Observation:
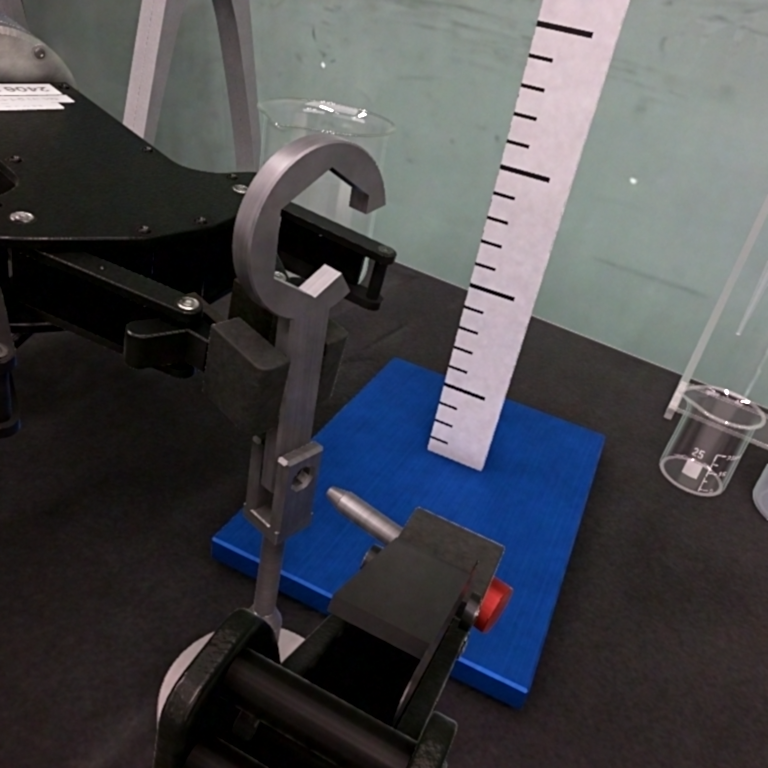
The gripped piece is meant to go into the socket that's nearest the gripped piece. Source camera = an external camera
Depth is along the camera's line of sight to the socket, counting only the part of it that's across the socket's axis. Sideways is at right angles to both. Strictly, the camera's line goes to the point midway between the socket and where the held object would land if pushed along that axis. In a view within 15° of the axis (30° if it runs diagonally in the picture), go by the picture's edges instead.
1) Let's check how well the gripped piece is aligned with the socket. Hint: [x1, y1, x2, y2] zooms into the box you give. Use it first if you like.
[280, 400, 450, 570]
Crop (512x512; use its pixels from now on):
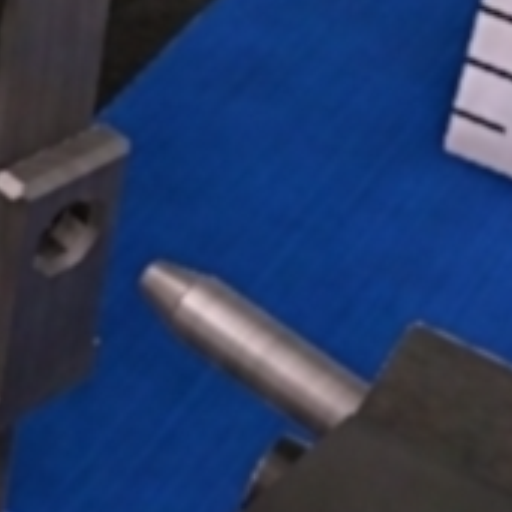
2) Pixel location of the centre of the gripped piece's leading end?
[149, 274]
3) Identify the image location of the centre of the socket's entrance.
[69, 234]
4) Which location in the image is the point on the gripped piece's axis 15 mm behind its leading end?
[309, 388]
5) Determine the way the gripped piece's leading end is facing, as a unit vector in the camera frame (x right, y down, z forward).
[-0.78, -0.46, 0.43]
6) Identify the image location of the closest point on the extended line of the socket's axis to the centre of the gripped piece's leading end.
[167, 317]
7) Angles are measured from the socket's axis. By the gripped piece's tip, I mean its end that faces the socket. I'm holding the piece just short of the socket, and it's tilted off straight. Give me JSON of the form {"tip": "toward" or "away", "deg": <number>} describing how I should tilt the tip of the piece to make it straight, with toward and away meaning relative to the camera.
{"tip": "away", "deg": 4}
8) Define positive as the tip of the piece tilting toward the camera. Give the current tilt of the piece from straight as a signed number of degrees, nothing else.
4
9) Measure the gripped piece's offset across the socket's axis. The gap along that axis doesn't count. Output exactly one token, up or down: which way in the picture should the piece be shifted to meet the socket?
down
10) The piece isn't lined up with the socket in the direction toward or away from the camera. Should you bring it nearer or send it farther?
Farther
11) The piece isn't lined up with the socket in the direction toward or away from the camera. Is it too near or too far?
Too near
